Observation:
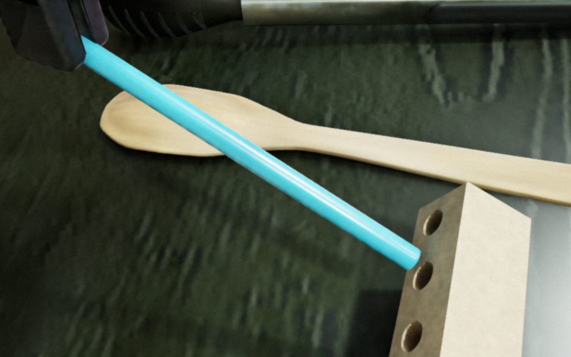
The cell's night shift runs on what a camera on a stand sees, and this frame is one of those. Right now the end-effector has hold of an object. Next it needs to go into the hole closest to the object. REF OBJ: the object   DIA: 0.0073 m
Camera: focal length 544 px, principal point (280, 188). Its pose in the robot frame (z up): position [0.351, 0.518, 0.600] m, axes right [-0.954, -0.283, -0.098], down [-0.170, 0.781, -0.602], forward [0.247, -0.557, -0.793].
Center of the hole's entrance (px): (422, 275)
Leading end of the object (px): (414, 261)
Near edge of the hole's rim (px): (430, 279)
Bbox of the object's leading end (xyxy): [407, 250, 422, 271]
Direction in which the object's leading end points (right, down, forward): [0.84, 0.54, 0.01]
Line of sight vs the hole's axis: 60.8°
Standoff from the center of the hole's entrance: 2.9 mm
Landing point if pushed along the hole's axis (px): (422, 265)
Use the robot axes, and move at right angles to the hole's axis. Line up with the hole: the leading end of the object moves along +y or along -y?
+y
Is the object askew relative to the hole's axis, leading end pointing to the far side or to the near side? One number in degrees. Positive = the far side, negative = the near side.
-11.8
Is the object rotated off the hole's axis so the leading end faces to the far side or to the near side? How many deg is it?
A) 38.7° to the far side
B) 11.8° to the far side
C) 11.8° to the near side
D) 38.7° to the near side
C
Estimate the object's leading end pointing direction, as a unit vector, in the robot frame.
[-0.89, 0.18, -0.41]
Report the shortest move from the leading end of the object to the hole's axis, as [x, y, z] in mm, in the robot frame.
[-0.4, 3.8, 0.7]
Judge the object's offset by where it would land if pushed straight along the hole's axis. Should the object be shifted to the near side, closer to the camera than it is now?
Yes
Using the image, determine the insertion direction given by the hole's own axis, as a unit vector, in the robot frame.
[-0.85, 0.00, -0.53]
